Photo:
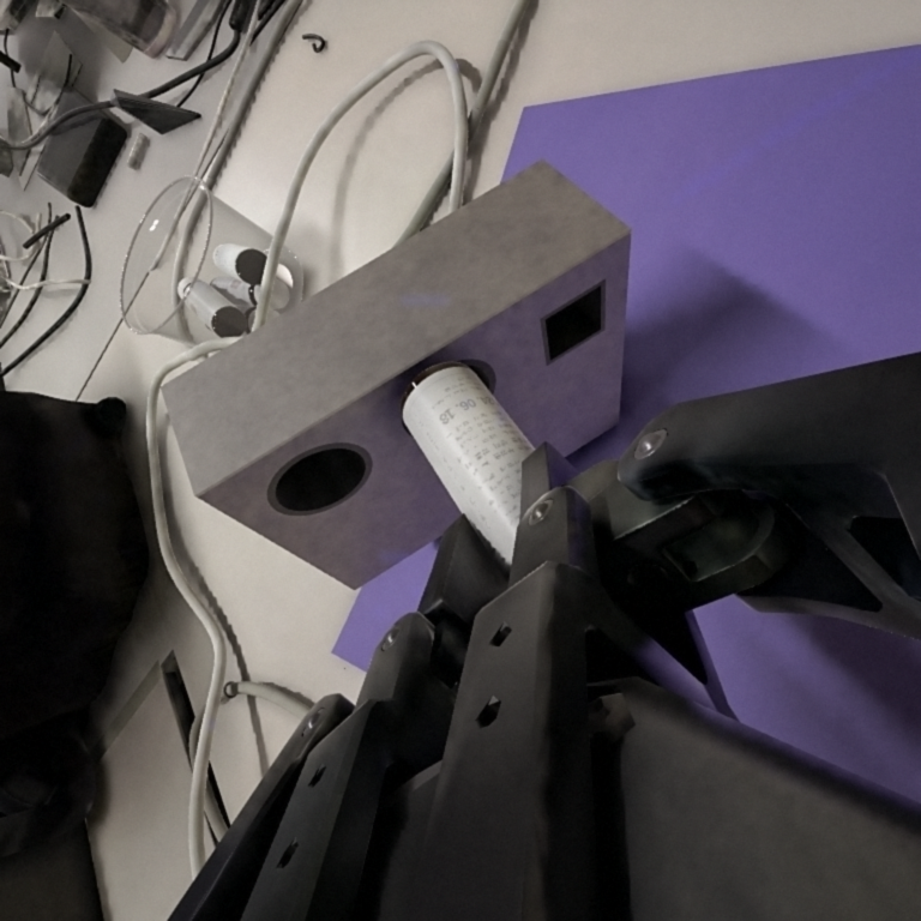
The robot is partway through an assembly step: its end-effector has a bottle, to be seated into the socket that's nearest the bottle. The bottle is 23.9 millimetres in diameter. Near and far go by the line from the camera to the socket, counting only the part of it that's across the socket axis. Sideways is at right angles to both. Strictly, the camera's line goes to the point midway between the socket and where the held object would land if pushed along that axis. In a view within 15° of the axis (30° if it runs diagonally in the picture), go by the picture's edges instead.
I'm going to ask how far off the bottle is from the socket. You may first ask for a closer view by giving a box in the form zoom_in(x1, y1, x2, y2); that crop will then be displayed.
zoom_in(280, 240, 600, 560)
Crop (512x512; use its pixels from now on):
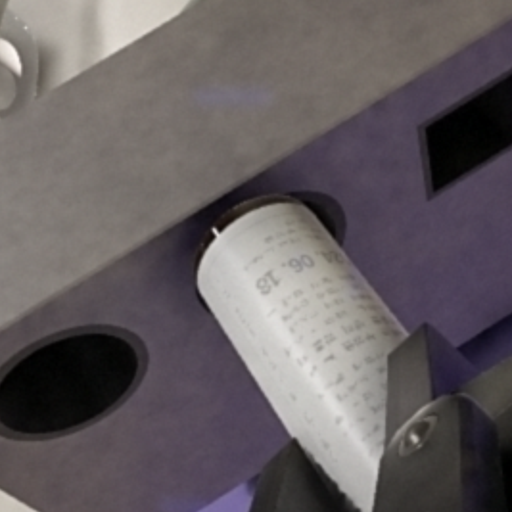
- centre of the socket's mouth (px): (273, 258)
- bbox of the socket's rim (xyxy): [207, 200, 336, 311]
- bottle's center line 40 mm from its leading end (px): (371, 414)
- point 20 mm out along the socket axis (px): (325, 332)
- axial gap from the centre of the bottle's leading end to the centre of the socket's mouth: 5.2 mm
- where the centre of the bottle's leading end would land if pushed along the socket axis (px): (236, 224)
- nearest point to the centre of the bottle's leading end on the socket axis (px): (286, 277)
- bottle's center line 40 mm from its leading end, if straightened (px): (371, 416)
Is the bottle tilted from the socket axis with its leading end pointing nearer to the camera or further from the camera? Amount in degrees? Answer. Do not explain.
further, 1°
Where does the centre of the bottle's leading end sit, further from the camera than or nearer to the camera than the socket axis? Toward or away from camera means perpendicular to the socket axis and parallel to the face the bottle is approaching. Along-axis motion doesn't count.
nearer
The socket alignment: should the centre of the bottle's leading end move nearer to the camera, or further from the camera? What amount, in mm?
further, 15.0 mm
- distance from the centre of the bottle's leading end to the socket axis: 15.1 mm
